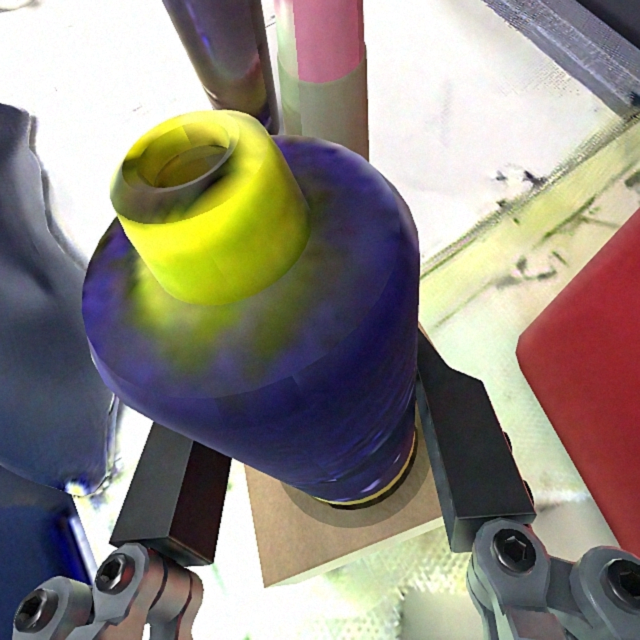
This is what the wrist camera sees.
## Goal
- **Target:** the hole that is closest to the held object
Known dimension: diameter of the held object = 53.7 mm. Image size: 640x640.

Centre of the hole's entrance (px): (348, 434)
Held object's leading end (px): (343, 427)
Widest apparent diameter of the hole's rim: 139 px
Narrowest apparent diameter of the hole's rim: 131 px
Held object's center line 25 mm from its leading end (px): (333, 409)
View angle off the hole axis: 21°
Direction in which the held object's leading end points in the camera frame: [0.19, 0.49, 0.85]
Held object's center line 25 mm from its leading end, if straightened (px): (325, 405)
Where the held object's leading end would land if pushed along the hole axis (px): (347, 432)

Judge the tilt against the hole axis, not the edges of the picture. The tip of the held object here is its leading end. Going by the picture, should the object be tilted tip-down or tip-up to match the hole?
tip-down

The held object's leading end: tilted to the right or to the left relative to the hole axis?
Left
